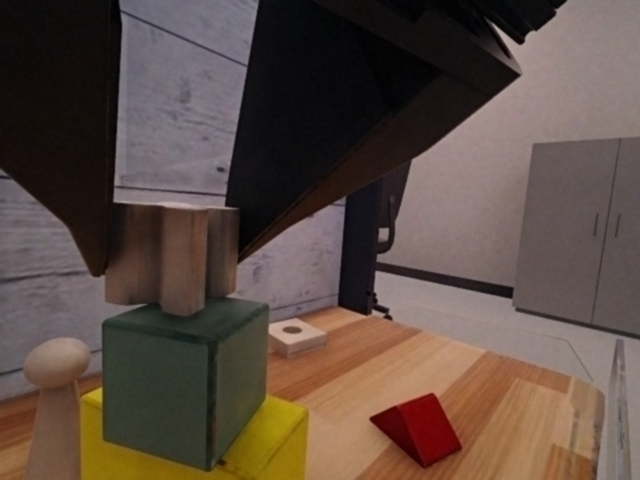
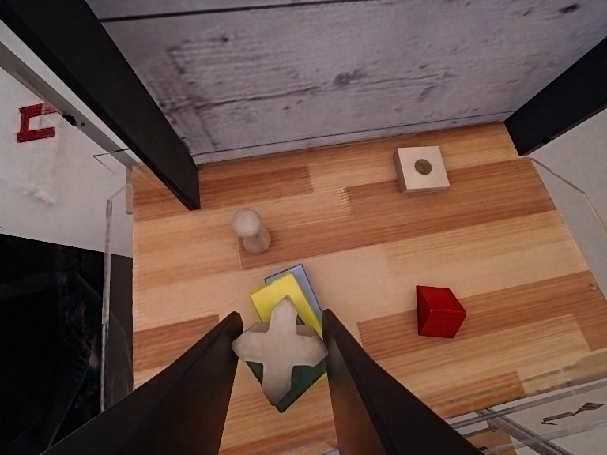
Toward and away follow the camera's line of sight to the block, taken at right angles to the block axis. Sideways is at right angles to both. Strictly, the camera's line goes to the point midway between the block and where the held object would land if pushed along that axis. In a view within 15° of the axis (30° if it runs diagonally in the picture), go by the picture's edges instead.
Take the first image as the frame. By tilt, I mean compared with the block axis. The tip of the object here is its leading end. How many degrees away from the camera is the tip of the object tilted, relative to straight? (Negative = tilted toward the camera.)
2°

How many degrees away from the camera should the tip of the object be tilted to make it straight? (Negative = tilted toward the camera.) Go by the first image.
-2°

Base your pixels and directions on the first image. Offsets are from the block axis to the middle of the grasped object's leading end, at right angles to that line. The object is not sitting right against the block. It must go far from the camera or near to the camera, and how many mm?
Near to the camera, by 9.3 mm.

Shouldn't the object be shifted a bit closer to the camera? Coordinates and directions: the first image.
Yes

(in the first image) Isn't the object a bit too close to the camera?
No

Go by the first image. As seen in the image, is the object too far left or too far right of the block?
Too far left
